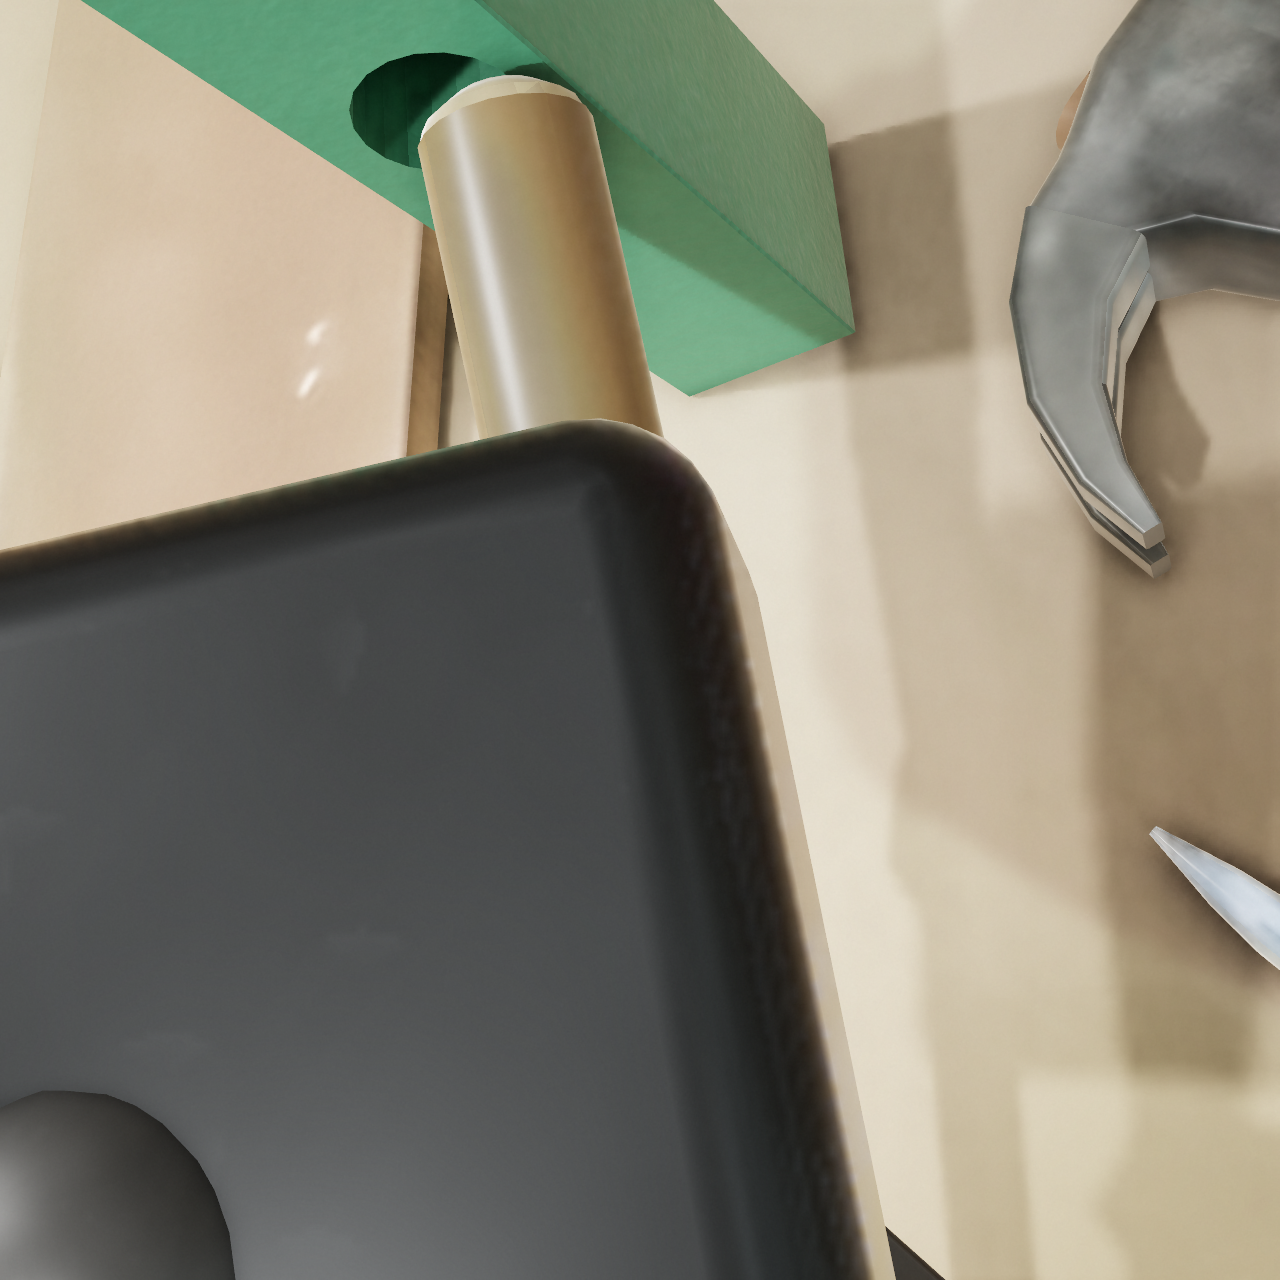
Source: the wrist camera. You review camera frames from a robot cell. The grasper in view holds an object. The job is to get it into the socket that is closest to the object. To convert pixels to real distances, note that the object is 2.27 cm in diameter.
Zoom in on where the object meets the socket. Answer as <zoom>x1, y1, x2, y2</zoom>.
<zoom>240, 0, 740, 500</zoom>
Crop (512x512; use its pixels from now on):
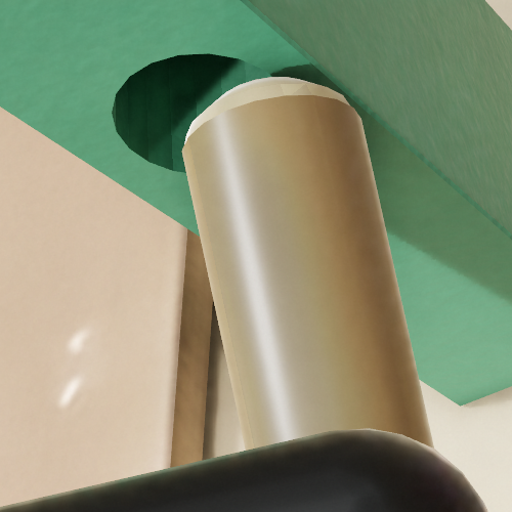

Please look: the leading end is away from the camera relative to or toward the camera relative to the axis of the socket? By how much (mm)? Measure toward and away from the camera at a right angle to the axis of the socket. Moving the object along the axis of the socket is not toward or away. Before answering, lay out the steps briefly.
Leading end at (263, 99), socket at (204, 117)
Gap along the axis ≈ 3.0 mm
Pushed straight in, it lands at (262, 79)
Its miss has a component of 36.9 px toward the camera
Scale that way ≈ 5.31 px/mm
Offset = 36.9 / 5.31 = 6.9 mm
Answer: toward, 6.9 mm

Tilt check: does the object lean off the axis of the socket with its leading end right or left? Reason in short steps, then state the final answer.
Leading end at (263, 99)
30 mm back along its center line: (313, 328)
If it were straight, that would be at (277, 308)
The difference has a component of 36.4 px right
At about 8.21 px/mm, that's 36.4 / 8.21 = 4.4 mm
Its tail end leans asin(4.4 / 30) = 8° that way, so its leading end points left
Answer: left

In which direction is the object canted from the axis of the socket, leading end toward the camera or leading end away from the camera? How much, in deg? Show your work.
If it were straight, the object would be seen about 51° from end-on
It's seen about 64° from end-on
Its tail end leans 64 - 51 = 13° away from the camera, so its leading end points toward the camera
Answer: toward, 13°

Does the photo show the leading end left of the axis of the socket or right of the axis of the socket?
right

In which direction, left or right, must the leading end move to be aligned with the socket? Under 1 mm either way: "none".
left
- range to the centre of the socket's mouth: 19.8 cm
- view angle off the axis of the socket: 51°
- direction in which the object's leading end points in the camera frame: [-0.21, -0.97, 0.06]
